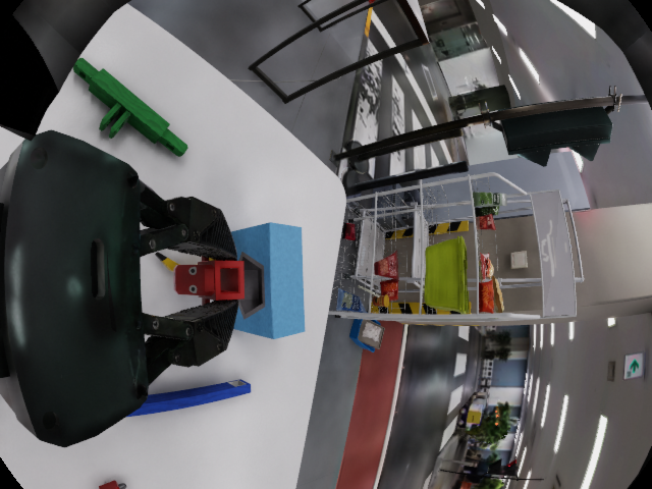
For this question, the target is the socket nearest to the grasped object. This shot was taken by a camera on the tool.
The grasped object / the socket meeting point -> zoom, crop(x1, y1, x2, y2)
crop(150, 200, 300, 350)
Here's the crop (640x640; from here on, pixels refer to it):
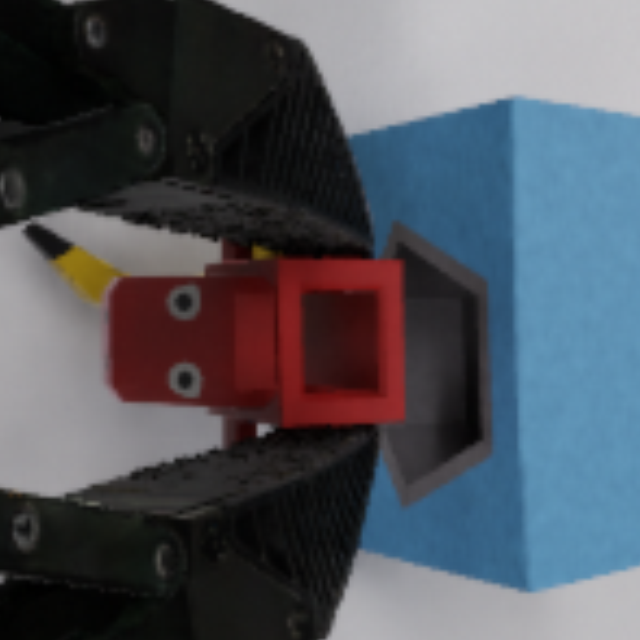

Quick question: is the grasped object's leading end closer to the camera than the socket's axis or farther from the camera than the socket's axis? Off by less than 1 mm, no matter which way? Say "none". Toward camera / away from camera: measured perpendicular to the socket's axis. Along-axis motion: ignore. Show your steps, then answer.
Leading end at [357, 339], socket at [427, 365]
Gap along the axis ≈ 23.7 mm
Pushed straight in, it lands at [457, 337]
Its miss has a component of 32.2 px closer to the camera
Scale that way ≈ 2.93 px/mm
Offset = 32.2 / 2.93 = 11.0 mm
=> closer

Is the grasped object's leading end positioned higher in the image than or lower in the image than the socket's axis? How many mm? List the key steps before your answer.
Leading end at [357, 339], socket at [427, 365]
Gap along the axis ≈ 23.7 mm
Pushed straight in, it lands at [457, 337]
Its miss has a component of 27.5 px up in the image
Scale that way ≈ 4.94 px/mm
Offset = 27.5 / 4.94 = 5.6 mm
=> higher, 5.6 mm

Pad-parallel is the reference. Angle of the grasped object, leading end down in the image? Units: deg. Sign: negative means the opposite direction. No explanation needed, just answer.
2

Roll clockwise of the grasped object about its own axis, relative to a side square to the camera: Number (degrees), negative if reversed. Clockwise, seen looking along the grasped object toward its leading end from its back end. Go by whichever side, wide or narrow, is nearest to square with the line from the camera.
1
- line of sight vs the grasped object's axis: 61 degrees
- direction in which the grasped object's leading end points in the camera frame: [0.66, 0.06, 0.75]
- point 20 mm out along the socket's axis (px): [344, 369]
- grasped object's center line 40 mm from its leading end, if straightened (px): [159, 342]
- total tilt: 4 degrees
